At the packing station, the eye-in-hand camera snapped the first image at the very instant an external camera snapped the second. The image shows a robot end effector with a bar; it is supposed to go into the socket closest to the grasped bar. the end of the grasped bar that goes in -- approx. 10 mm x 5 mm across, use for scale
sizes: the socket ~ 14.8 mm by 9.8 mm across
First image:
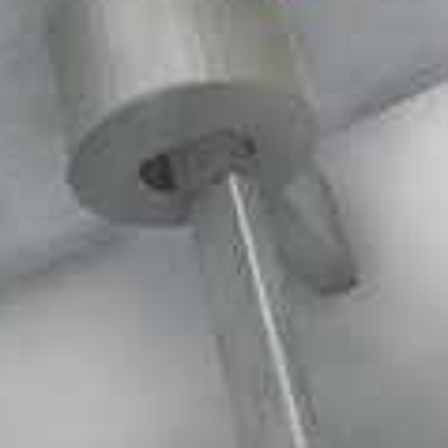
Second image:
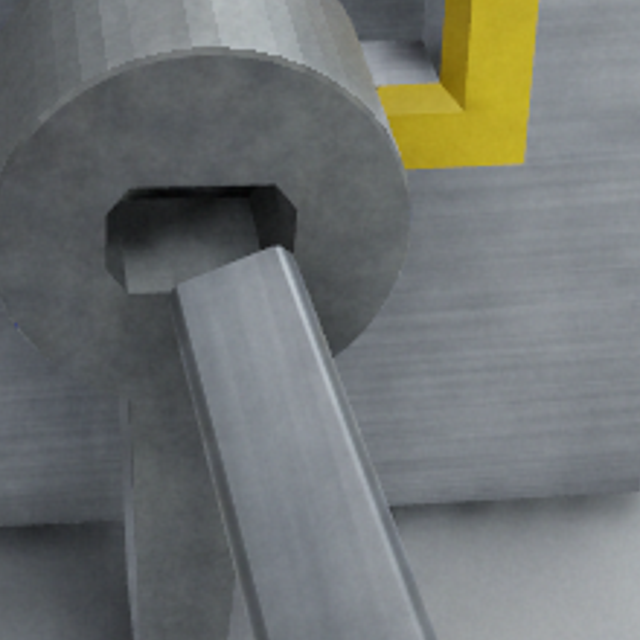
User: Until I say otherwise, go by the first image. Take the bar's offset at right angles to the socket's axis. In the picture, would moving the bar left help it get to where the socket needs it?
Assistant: Yes

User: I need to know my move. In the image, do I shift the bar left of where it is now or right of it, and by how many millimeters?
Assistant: Left of it, 2 mm

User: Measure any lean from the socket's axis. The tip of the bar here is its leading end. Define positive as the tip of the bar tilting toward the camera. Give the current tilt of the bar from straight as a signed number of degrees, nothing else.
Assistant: -5.6

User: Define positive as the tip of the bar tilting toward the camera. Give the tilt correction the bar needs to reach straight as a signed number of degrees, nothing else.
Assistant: 5.6

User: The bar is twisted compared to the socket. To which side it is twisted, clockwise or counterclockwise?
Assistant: Counterclockwise
